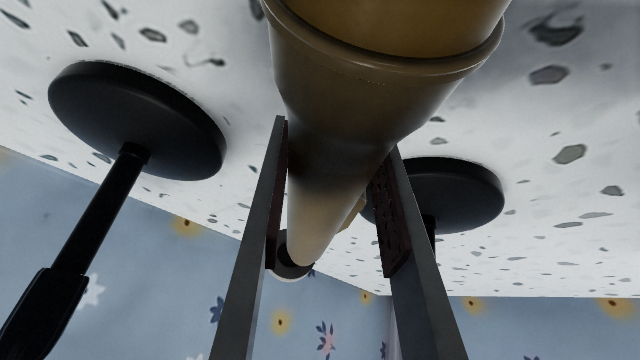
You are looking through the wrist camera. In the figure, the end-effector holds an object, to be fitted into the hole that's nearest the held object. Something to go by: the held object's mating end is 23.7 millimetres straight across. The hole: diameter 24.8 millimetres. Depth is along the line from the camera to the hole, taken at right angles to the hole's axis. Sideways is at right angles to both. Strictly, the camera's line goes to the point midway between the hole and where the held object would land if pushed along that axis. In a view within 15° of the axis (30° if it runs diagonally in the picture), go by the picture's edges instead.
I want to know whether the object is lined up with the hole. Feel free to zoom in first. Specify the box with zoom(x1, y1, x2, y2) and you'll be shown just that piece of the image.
zoom(250, 200, 350, 300)
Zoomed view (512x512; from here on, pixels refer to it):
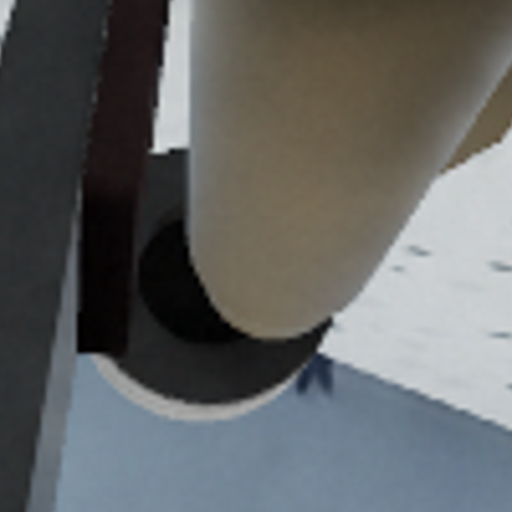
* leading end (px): [273, 269]
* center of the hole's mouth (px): [211, 269]
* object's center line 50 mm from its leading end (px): [305, 165]
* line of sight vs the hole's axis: 15°

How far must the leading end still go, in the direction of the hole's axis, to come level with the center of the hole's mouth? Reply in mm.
Unclear at this size: probably 0 to 18 mm. A closer look would help.
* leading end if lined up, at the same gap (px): [219, 250]
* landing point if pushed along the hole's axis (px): [263, 287]
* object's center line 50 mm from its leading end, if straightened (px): [327, 172]

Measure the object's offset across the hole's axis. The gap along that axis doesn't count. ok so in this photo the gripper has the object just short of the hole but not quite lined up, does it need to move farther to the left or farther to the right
farther to the left
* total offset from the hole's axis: 9 mm
